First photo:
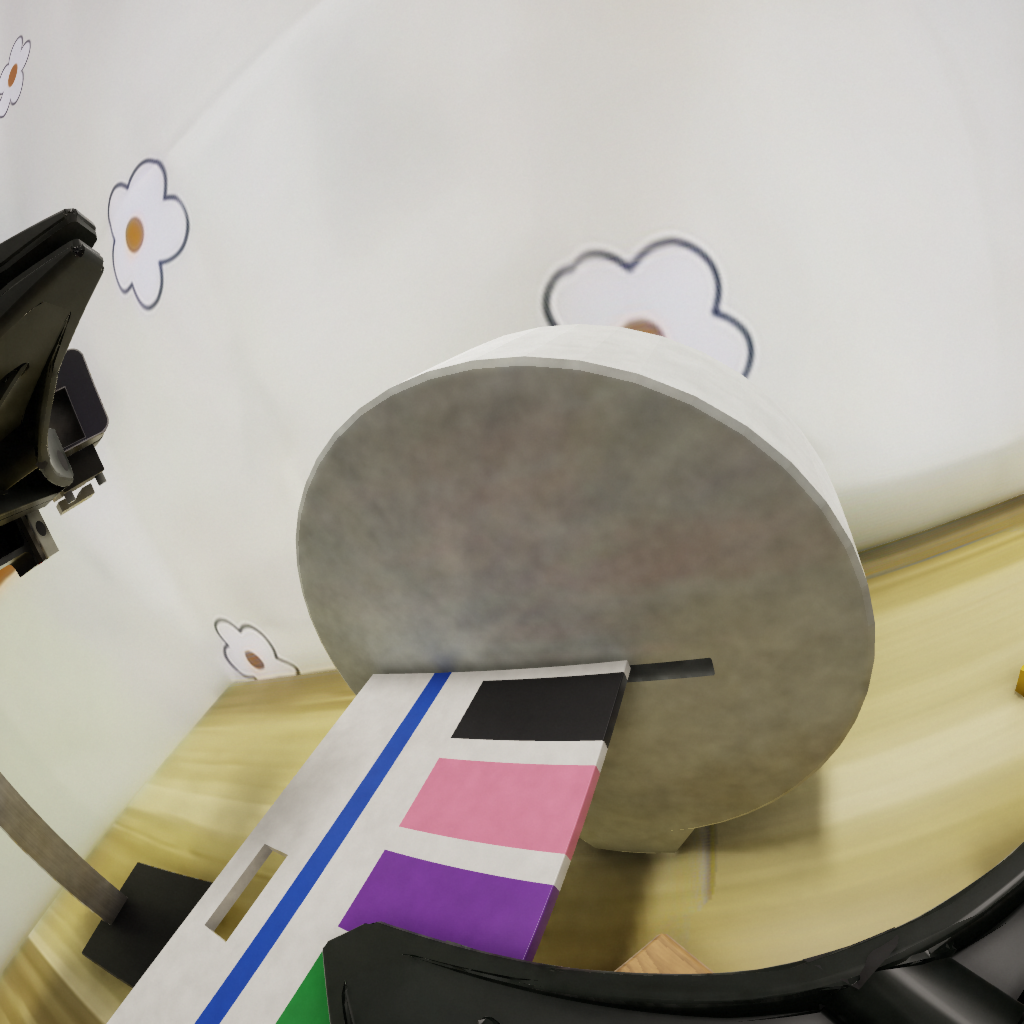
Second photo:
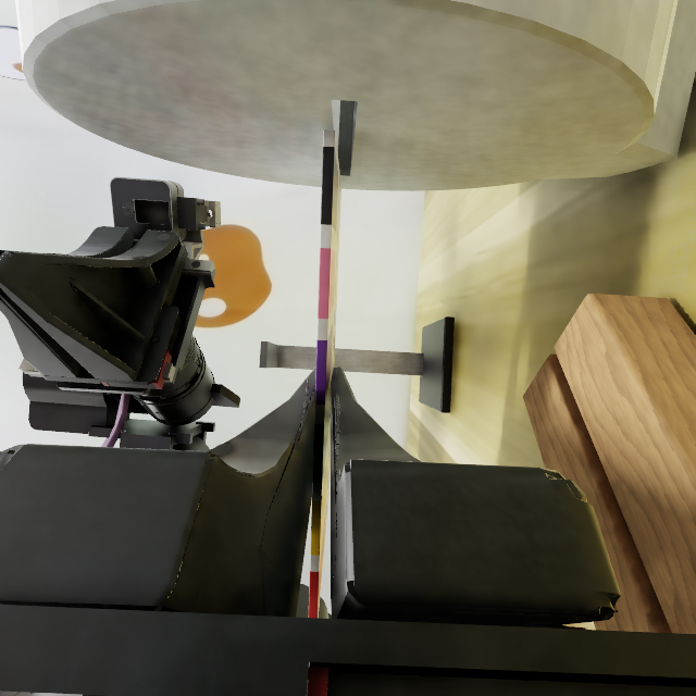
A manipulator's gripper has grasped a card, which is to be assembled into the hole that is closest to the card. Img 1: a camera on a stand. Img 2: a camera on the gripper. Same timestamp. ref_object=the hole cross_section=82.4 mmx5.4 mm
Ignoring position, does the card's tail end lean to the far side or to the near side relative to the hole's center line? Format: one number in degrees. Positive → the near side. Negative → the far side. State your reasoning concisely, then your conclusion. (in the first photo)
Leading end at (482, 674)
50 mm back along its center line: (387, 835)
If it were straight, that would be at (384, 833)
The difference has a component of 0.2 px to the far side
At about 1.34 px/mm, that's 0.2 / 1.34 = 0.1 mm
Its tail end leans asin(0.1 / 50) = 0° that way
Final answer: 0
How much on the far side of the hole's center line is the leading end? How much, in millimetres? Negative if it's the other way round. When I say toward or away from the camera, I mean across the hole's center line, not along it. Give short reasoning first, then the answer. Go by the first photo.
The first photo: leading end at (482, 674), hole at (546, 678)
The second photo: leading end at (334, 165), hole at (343, 150)
Let g be the gap along the axis, d the offset away from the first photo's camera, and s the offset to the right in the first photo
s ≈ -14.8 mm
In the first photo it looks 6.0 mm out along the axis: 0.77 g + 0.64 d + 0.05 s = 6.0
In the second photo it looks -2.8 mm across the axis (right is positive): 0.75 d + 0.66 s = -2.8
Solving: g = 1.0 mm, d = 9.3 mm
Final answer: 9.3
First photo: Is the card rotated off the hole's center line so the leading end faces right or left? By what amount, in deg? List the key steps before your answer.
Leading end at (482, 674)
50 mm back along its center line: (387, 835)
If it were straight, that would be at (384, 833)
The difference has a component of 3.7 px right
At about 4.9 px/mm, that's 3.7 / 4.9 = 0.8 mm
Its tail end leans asin(0.8 / 50) = 1° that way, so its leading end points left
Final answer: left, 1°
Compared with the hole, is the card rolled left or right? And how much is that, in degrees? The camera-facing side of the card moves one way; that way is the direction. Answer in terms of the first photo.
left, 1°
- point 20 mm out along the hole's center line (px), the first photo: (517, 739)
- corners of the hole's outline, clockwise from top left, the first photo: (415, 673), (711, 657), (715, 675), (424, 686)
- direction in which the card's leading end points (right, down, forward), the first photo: [0.35, -0.48, 0.81]
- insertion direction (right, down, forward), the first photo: [0.36, -0.47, 0.81]
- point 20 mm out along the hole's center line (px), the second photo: (340, 218)
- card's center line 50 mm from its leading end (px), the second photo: (329, 308)
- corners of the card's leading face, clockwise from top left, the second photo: (323, 129), (335, 130), (341, 185), (334, 185)
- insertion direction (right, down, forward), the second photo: [0.06, -0.97, -0.22]
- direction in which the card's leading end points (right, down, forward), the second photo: [0.05, -0.98, -0.21]
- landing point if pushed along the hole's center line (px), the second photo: (335, 161)
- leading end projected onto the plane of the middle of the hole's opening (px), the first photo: (483, 671)
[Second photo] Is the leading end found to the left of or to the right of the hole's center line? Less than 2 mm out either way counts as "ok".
left
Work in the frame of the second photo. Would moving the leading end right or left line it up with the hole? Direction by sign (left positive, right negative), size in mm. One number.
-2.7
